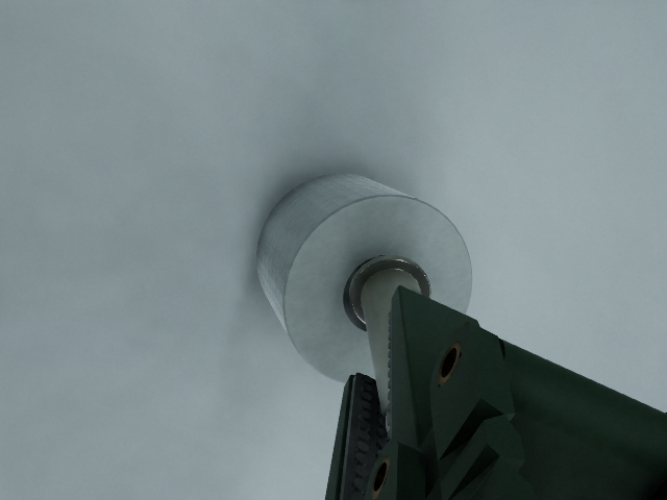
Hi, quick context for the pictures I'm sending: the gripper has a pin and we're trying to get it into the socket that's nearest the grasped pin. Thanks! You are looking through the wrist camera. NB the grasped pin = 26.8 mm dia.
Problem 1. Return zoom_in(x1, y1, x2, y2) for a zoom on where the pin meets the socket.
zoom_in(300, 140, 490, 330)
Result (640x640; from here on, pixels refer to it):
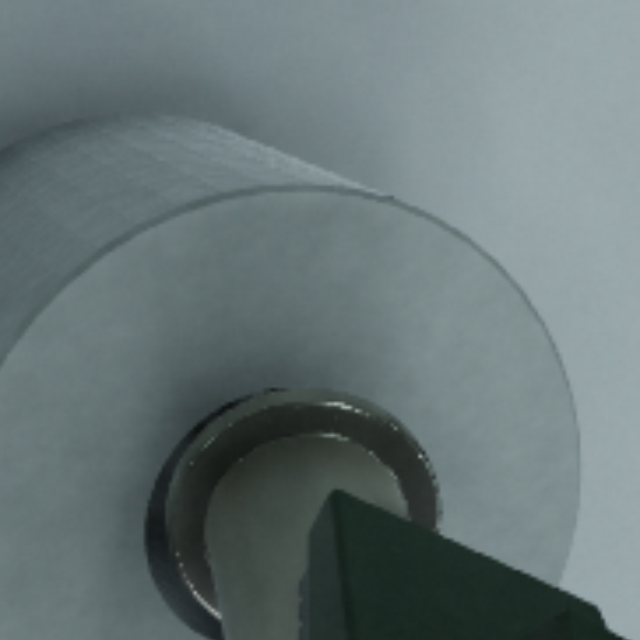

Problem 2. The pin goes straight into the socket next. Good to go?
No. Tilt the pin's rear end 13.8 degrees to the right and 7.7 degrees toward the top of the picture, pivoting on its leading end. Move the pin 2 mm to the right and 5 mm toward the bottom of the picture. Then guide it straight in.
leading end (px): (300, 509)
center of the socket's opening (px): (277, 521)
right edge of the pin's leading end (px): (435, 511)
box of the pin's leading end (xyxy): [165, 385, 435, 627]
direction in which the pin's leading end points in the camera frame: [-0.04, -0.39, 0.92]
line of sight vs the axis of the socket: 28.6 degrees
